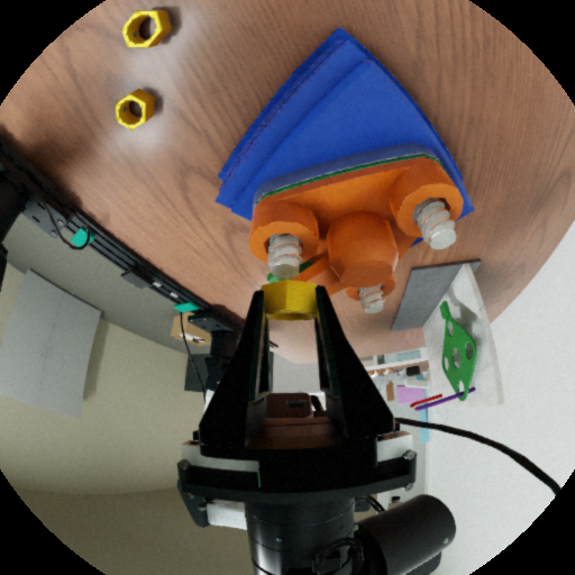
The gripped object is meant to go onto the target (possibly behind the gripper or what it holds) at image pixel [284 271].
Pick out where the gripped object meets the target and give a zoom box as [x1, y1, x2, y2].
[220, 230, 340, 350]
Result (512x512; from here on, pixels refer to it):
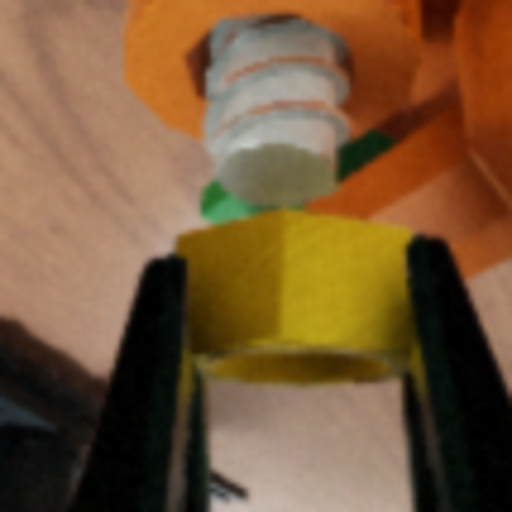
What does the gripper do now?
Swing the gripped object's rear end 12° closer to the camera, pivoting on its leading end. Move the gripped object 3.3 mm left and 3.8 mm closer to the camera. Then guide it straight on.
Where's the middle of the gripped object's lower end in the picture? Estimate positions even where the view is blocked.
(299, 249)
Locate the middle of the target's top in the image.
(275, 177)
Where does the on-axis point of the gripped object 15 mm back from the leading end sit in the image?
(298, 361)
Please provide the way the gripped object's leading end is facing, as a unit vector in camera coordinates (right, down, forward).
[0.01, -0.95, 0.30]
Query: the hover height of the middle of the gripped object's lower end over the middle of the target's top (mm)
8.8 mm
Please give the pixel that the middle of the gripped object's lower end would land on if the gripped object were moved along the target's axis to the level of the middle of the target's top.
(299, 192)
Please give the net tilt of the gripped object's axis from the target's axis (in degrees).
12°
